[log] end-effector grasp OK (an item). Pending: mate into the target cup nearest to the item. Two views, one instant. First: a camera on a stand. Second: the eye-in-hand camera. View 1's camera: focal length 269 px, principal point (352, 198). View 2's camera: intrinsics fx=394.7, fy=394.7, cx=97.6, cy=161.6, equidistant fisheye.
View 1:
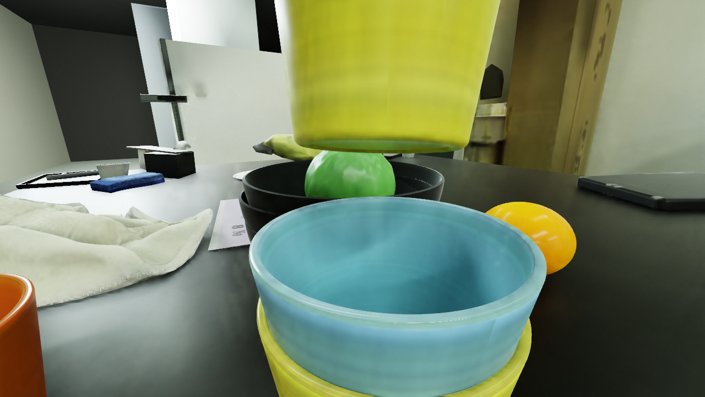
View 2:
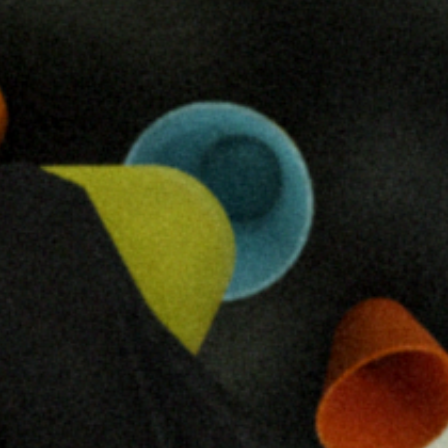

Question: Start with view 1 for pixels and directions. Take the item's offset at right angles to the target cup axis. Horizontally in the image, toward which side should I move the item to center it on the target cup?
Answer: The right.

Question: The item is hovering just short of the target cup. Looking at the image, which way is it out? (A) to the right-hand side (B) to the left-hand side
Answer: B

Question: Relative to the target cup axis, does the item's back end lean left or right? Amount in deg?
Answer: right, 1°

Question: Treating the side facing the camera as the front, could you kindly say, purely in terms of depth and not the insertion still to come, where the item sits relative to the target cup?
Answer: Behind it

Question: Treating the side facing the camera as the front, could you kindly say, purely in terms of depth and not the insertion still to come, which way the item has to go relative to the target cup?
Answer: Toward the front

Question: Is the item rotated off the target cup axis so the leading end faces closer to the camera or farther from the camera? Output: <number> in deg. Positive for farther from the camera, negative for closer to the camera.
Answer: -9

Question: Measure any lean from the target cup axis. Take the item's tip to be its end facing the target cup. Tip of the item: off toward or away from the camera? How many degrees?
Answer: Toward, 9°

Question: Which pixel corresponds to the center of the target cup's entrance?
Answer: (387, 230)

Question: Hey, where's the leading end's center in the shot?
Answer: (378, 148)

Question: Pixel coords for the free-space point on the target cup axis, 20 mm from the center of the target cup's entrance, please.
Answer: (389, 163)

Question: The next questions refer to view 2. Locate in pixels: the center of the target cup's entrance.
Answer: (210, 206)

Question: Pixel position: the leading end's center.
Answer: (160, 244)

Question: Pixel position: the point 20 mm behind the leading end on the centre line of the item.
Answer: (128, 264)

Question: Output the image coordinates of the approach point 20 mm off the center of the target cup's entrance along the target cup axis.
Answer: (197, 217)

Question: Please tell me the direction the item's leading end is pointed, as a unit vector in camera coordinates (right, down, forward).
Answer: [0.60, -0.14, 0.79]

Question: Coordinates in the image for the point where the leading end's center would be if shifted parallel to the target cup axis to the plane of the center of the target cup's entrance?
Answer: (179, 228)

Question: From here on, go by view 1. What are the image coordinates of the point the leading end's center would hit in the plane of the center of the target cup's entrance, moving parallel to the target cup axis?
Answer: (377, 213)

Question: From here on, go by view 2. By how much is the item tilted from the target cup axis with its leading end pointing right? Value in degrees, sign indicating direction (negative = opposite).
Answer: 9

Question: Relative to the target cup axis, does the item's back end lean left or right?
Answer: left

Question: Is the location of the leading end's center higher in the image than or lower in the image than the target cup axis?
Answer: lower

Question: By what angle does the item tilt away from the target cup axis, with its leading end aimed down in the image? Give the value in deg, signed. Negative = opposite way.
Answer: -3

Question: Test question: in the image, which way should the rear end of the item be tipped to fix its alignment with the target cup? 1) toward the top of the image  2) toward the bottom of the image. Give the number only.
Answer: 1

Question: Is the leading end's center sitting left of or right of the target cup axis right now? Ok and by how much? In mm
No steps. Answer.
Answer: left, 12.0 mm

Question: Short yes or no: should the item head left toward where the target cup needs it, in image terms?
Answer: No
